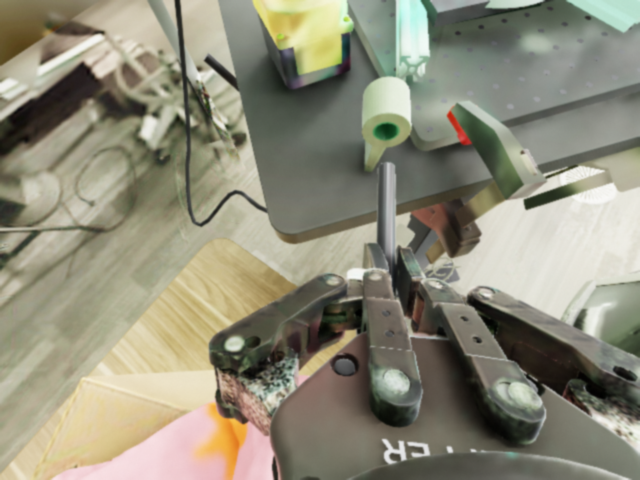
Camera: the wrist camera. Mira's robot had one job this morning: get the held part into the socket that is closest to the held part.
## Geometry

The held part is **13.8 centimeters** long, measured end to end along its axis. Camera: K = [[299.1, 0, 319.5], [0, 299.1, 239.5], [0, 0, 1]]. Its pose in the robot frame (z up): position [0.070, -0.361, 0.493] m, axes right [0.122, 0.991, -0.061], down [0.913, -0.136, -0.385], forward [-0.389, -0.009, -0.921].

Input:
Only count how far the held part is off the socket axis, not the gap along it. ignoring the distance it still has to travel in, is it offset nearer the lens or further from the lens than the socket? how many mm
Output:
nearer the lens, 7.0 mm
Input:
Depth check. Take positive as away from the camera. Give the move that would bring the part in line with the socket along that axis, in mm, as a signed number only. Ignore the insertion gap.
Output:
+7.0
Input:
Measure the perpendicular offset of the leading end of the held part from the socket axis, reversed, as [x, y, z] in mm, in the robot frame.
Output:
[0.2, 0.8, -7.0]
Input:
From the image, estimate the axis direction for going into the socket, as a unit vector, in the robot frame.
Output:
[-0.98, 0.20, 0.00]
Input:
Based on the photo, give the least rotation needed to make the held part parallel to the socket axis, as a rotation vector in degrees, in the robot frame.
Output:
[0, 1, 0]
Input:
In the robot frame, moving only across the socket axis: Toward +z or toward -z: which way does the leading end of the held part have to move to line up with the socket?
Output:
-z
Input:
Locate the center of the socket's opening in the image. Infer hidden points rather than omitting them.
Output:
(386, 131)
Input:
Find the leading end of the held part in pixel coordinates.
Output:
(386, 166)
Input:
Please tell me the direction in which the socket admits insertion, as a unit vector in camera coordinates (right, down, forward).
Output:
[0.08, -0.92, 0.38]
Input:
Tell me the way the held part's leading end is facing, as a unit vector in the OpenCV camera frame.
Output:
[0.09, -0.91, 0.39]
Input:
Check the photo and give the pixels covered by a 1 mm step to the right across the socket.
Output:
1.4
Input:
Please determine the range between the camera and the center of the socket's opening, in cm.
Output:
23.7 cm
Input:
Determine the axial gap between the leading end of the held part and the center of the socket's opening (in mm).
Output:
35.6 mm
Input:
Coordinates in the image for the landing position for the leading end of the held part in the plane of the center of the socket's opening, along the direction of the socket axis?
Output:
(386, 124)
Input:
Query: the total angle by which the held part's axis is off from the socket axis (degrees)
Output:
1°
